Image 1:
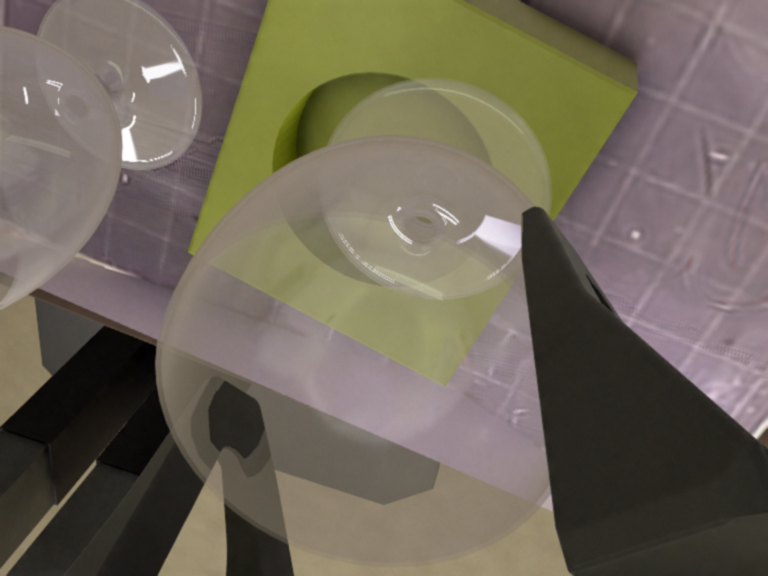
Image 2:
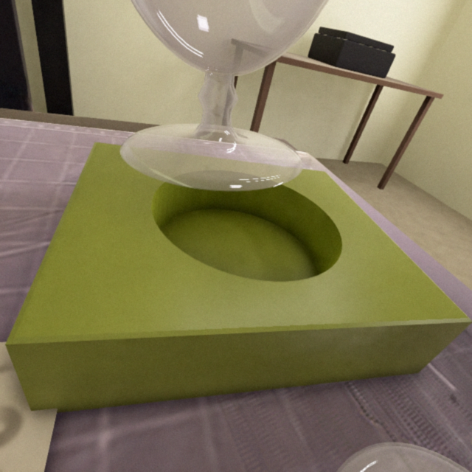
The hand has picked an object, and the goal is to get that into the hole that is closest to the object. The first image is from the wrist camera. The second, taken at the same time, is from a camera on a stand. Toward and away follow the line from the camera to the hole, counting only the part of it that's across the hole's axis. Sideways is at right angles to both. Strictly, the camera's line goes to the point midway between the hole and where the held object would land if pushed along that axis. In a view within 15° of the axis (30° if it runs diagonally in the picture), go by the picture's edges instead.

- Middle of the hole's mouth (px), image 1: (380, 187)
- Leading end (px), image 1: (433, 194)
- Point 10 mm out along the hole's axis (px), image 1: (371, 200)
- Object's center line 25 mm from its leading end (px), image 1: (421, 228)
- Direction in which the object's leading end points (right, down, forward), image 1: [0.17, -0.45, 0.88]
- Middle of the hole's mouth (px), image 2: (249, 212)
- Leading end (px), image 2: (214, 152)
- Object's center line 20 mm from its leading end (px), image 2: (218, 95)
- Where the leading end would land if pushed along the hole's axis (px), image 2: (207, 189)
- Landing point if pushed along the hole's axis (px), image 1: (443, 174)
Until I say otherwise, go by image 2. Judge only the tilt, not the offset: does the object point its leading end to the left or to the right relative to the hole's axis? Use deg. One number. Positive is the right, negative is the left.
7
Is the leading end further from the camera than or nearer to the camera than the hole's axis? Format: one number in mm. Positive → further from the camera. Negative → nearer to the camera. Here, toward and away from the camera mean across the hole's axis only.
11
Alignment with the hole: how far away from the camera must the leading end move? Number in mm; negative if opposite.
-11
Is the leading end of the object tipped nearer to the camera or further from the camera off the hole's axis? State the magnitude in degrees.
1 deg nearer
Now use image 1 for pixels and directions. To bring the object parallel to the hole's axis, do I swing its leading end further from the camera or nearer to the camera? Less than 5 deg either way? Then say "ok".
Nearer
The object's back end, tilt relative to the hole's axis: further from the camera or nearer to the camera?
Nearer
